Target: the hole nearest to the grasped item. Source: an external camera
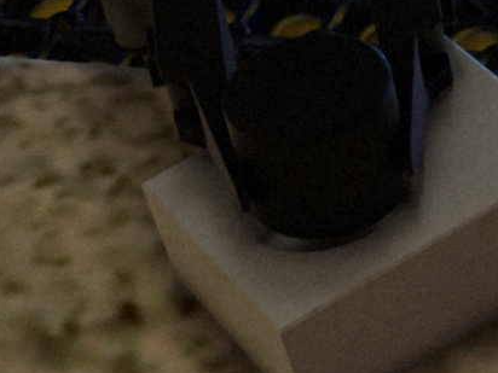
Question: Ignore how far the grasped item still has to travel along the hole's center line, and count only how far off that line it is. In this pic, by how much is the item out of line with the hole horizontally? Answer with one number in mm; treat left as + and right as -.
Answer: -1 mm

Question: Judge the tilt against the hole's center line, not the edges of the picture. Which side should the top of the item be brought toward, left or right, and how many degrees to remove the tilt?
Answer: Left, 4°

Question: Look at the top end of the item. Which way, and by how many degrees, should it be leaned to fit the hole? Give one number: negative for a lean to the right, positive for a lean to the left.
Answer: +4°

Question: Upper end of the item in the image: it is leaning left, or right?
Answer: right

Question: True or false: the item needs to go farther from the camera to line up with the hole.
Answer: True

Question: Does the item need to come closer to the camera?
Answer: No.
